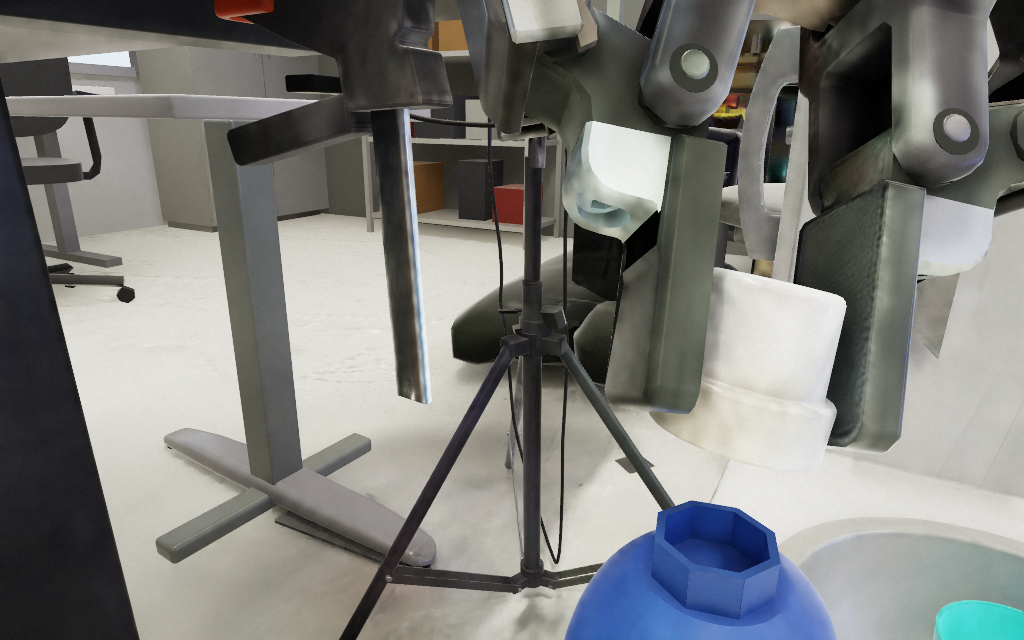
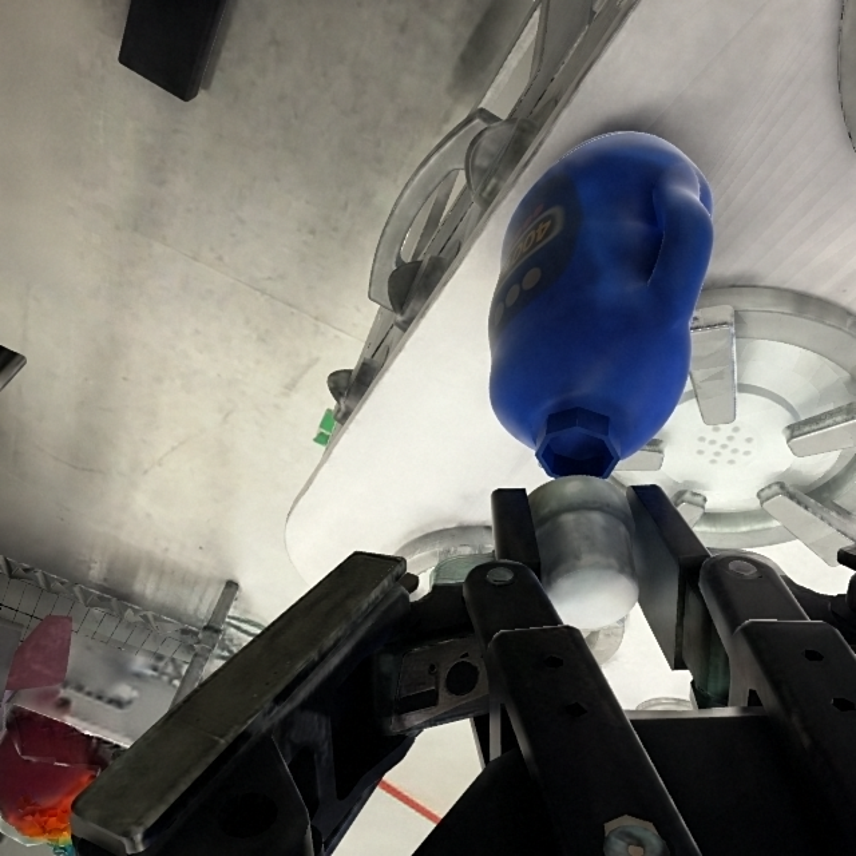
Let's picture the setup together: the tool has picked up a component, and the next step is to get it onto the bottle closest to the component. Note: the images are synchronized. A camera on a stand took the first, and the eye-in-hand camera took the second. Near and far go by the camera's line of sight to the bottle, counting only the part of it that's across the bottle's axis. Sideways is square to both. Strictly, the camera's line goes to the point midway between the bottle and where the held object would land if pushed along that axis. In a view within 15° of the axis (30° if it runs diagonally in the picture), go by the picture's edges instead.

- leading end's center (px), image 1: [729, 435]
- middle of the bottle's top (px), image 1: [715, 535]
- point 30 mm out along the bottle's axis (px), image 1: [739, 358]
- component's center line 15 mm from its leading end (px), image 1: [758, 339]
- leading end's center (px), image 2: [572, 516]
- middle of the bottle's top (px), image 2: [576, 457]
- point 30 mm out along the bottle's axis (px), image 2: [568, 561]
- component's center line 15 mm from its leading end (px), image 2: [583, 566]
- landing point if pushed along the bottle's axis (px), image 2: [577, 457]
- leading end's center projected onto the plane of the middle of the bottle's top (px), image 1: [716, 536]
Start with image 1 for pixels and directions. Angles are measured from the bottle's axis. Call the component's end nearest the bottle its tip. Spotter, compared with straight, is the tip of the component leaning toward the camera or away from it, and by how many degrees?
Toward the camera, 12°
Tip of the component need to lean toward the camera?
No
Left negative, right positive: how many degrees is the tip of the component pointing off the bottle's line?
-8°
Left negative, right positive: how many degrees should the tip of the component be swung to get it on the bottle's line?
8°
